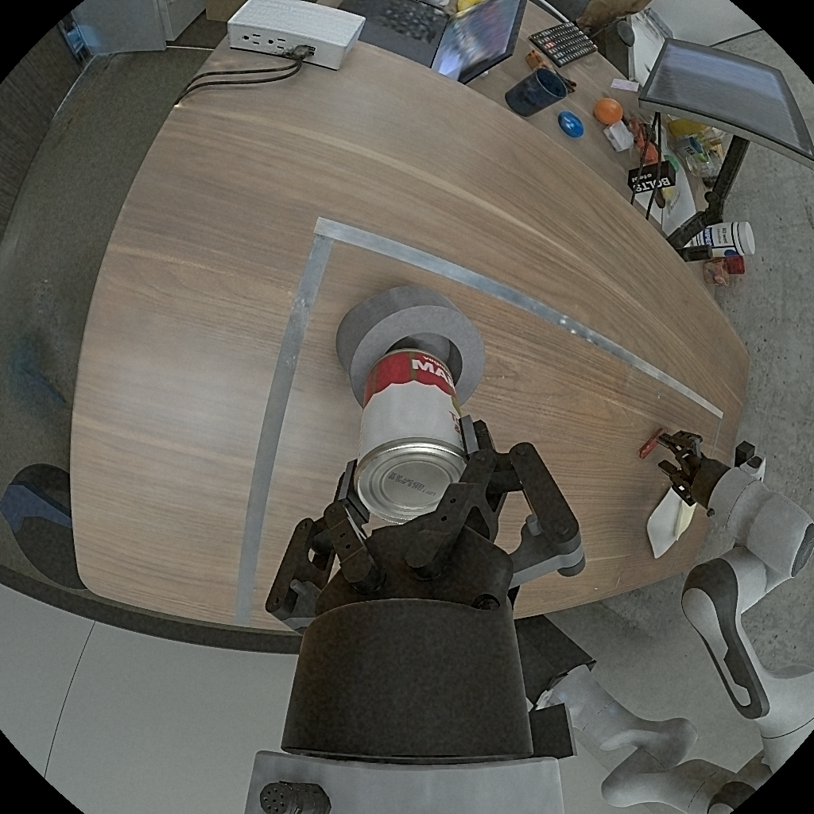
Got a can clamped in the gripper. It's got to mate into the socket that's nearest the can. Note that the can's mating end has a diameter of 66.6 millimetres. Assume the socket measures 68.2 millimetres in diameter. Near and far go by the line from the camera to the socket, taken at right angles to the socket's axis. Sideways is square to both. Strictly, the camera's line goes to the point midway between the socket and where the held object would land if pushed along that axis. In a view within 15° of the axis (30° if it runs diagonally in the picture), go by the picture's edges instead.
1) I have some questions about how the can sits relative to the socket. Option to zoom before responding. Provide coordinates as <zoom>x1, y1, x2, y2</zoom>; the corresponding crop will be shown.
<zoom>310, 260, 570, 520</zoom>
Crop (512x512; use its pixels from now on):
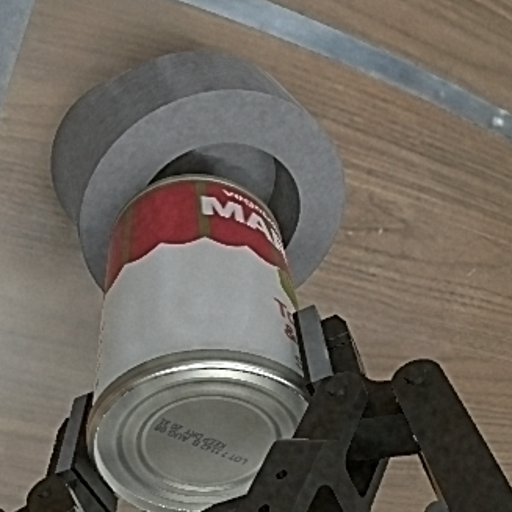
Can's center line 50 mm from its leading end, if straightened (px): (231, 333)
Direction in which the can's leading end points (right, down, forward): [-0.03, -0.58, 0.81]
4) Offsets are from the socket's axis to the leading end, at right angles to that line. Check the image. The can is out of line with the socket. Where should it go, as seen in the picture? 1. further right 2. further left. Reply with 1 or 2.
1
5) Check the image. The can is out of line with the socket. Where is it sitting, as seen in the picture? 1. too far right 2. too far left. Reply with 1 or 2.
2
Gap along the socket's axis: 7.8 mm
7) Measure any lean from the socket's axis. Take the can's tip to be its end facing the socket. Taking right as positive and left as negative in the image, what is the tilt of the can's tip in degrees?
10°
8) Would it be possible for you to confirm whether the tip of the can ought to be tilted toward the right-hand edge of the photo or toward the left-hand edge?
It ought to be tilted toward the left-hand edge.
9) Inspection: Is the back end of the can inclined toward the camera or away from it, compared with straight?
The back end is inclined 6° toward the camera.
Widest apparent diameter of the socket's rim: 172 px
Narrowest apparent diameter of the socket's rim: 142 px
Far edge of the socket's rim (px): (246, 281)
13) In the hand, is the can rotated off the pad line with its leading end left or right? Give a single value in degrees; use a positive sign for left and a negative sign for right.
0
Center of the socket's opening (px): (218, 221)
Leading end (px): (195, 250)
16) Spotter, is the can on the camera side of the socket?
No
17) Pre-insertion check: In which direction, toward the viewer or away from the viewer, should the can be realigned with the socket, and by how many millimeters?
Toward the viewer, 2.0 mm
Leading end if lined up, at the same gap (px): (224, 231)
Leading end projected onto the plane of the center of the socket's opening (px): (190, 239)
